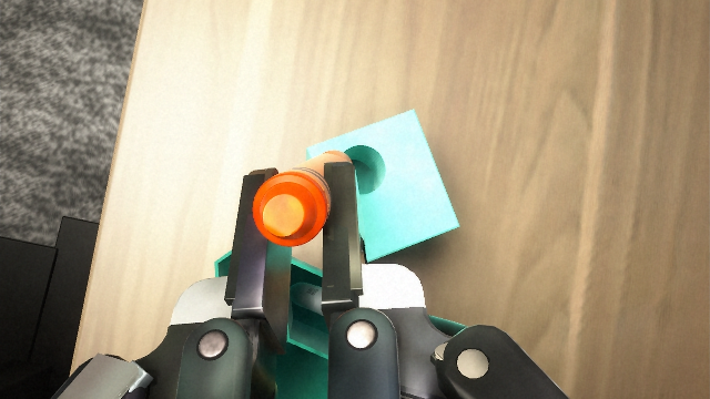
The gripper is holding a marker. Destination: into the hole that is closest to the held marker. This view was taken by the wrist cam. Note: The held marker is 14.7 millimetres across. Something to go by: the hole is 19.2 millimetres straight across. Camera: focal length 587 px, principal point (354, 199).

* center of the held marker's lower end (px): (334, 169)
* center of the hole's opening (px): (361, 169)
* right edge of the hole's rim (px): (385, 170)
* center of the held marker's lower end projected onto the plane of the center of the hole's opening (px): (333, 170)
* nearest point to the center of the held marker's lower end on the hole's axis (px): (362, 168)
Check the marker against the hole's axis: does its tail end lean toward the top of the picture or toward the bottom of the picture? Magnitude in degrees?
12 degrees down
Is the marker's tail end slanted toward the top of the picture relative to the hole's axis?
no
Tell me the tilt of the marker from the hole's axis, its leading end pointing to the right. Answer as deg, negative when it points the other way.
8
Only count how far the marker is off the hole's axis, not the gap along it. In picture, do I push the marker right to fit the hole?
Yes
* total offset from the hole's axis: 11 mm
